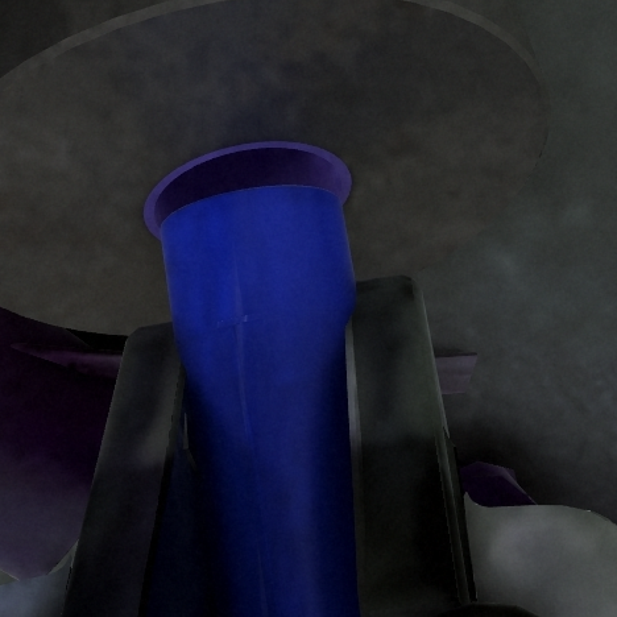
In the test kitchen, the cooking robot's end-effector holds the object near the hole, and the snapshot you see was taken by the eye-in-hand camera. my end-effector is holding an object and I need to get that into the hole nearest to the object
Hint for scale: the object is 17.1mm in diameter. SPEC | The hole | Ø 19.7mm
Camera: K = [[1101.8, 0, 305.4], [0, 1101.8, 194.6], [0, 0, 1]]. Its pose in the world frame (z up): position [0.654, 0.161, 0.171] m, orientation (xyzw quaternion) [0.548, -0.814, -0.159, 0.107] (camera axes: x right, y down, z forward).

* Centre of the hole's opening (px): (248,202)
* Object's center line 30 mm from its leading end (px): (302,547)
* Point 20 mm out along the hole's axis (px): (285,381)
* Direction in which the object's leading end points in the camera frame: [-0.16, -0.94, 0.29]
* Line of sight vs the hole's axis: 60 degrees
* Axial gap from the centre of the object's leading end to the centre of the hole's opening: 6.6 mm
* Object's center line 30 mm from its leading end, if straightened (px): (316,534)
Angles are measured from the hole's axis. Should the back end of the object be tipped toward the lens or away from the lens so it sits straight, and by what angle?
Toward the lens, 13°
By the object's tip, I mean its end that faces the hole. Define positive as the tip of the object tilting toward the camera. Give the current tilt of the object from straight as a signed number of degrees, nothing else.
13
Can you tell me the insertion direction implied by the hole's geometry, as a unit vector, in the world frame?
[0.63, -0.04, -0.78]
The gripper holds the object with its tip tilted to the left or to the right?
The tip is tilted to the right.
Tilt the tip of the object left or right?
Left
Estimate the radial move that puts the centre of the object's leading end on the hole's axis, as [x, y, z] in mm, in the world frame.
[-6.7, 2.1, -5.4]
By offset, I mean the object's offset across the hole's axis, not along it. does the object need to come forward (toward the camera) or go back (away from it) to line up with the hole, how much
back, 8.9 mm
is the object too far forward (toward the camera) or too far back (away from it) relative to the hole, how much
too far forward, 8.9 mm
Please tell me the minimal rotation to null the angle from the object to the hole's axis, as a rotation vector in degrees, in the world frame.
[5, 12, 3]
